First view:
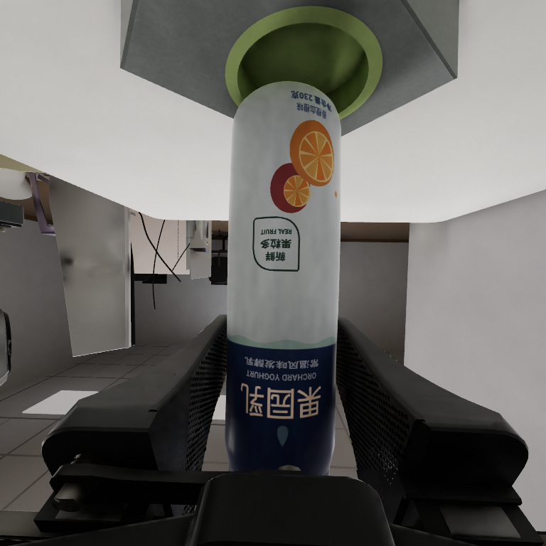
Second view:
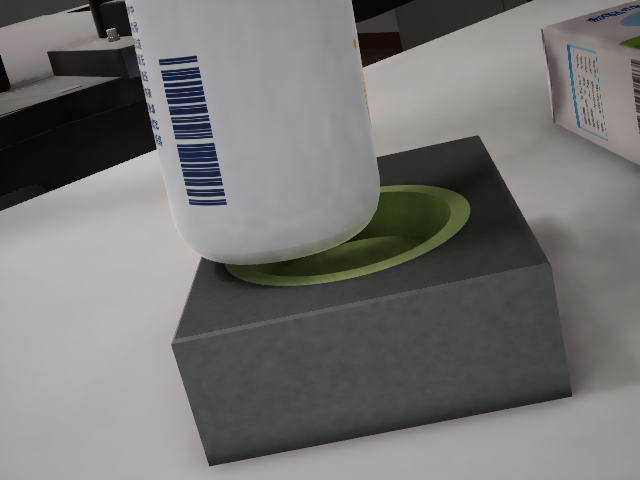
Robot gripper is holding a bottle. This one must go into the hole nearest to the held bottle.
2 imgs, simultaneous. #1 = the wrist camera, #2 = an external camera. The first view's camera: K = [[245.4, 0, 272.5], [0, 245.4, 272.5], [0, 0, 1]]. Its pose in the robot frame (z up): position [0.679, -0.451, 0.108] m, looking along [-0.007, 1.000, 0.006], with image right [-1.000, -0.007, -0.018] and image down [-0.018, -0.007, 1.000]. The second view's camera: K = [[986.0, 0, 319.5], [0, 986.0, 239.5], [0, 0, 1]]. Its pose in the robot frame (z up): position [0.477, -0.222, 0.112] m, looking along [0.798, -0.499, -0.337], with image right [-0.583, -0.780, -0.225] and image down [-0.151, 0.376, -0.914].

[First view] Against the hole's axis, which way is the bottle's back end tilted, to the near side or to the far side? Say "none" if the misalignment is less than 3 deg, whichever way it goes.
Near side
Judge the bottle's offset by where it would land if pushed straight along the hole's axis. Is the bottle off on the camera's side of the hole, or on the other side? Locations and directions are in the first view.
the other side
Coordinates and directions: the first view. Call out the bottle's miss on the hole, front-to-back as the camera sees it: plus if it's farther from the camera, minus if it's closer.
+14 mm
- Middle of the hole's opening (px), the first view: (301, 86)
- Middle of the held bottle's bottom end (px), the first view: (286, 116)
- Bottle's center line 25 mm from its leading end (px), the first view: (285, 167)
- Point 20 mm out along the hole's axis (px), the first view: (300, 134)
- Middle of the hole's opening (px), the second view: (345, 230)
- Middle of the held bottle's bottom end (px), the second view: (283, 236)
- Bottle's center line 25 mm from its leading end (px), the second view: (264, 136)
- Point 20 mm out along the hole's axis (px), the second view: (327, 154)
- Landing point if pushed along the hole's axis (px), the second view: (287, 249)
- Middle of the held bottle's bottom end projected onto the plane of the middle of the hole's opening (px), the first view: (286, 109)
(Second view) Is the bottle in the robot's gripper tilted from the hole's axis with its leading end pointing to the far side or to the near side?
Near side
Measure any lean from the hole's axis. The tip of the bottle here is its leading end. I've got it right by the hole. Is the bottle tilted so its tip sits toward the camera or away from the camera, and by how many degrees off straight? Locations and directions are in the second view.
Tip toward the camera, 3°
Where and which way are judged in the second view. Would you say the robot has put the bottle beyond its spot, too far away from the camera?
No
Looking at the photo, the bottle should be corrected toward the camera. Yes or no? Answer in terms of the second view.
No
